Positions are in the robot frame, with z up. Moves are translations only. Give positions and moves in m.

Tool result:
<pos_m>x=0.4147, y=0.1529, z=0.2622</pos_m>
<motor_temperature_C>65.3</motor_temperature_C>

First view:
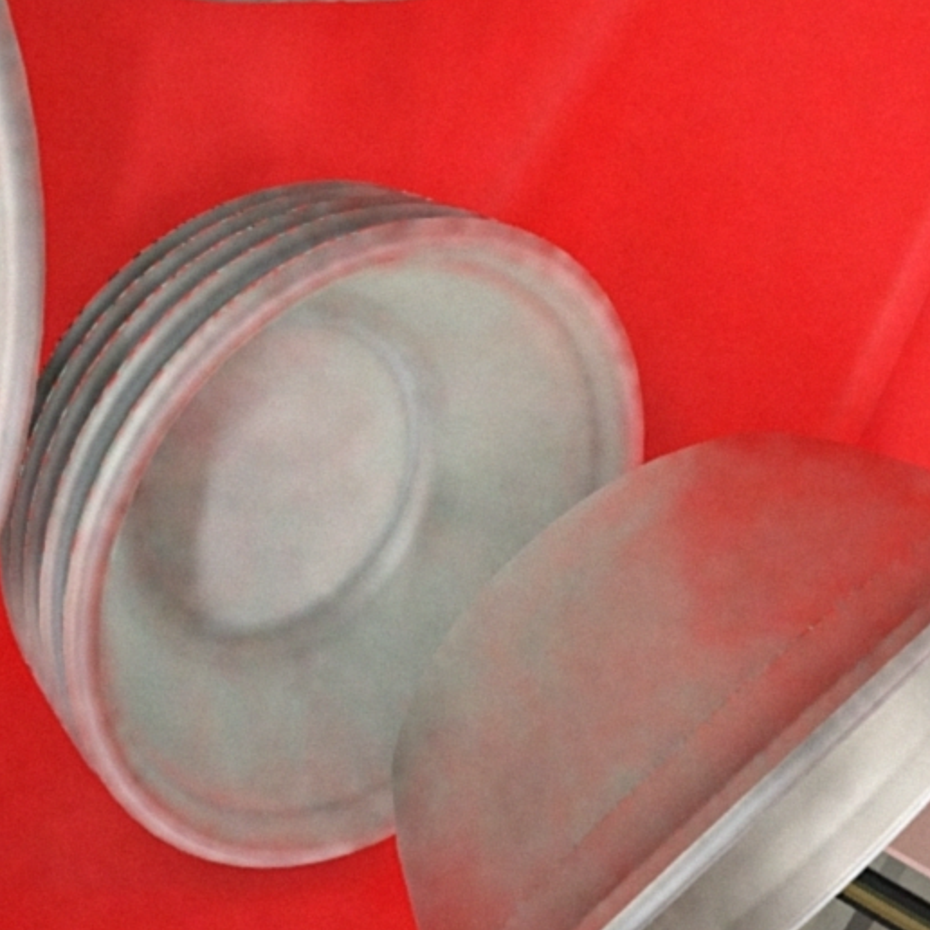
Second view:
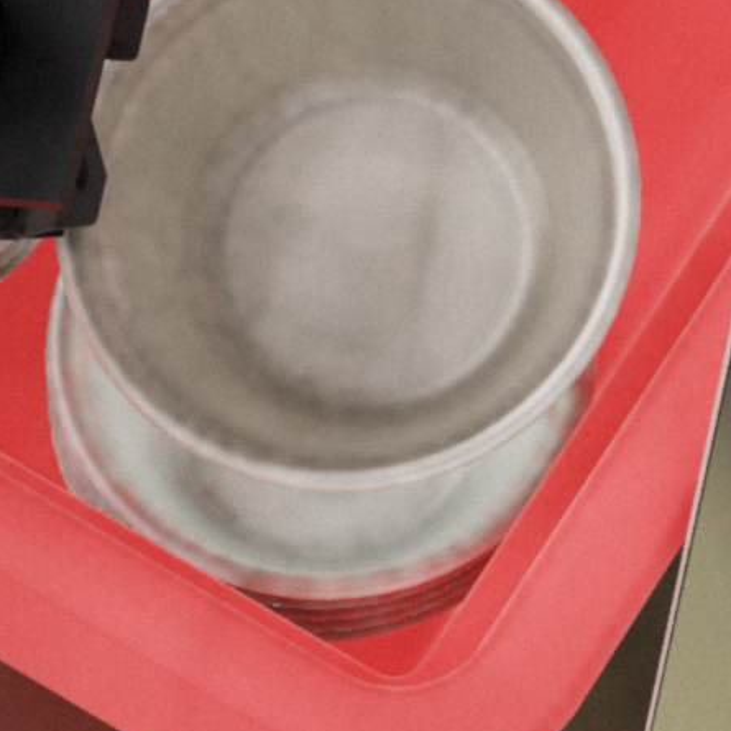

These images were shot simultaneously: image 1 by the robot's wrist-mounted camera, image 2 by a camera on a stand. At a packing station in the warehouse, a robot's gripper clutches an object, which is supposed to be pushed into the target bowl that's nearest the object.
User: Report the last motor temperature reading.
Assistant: 65.3 C

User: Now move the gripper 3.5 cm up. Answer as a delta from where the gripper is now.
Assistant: x=0.0000, y=0.0000, z=0.0350

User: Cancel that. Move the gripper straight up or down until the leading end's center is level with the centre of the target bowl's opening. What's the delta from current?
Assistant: x=0.0000, y=0.0000, z=-0.0442
